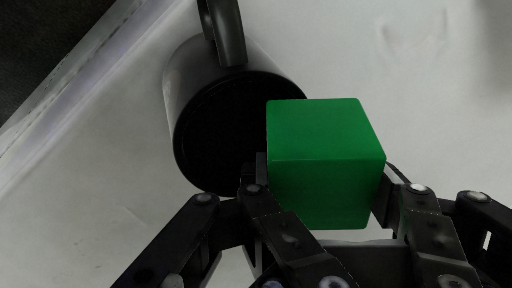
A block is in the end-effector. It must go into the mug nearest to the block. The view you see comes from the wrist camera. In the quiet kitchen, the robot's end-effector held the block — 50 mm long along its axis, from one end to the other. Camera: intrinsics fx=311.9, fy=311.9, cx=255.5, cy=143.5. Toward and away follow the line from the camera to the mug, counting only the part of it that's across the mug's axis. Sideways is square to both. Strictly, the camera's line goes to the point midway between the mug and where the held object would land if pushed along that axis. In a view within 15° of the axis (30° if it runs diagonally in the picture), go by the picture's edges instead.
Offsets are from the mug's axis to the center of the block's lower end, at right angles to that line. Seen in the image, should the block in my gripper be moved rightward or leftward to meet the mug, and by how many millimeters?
Leftward, 32.6 mm
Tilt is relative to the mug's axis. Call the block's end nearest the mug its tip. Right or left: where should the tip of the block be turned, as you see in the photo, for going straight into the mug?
left
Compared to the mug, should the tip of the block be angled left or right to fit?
Left.
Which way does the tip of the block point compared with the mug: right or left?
Right
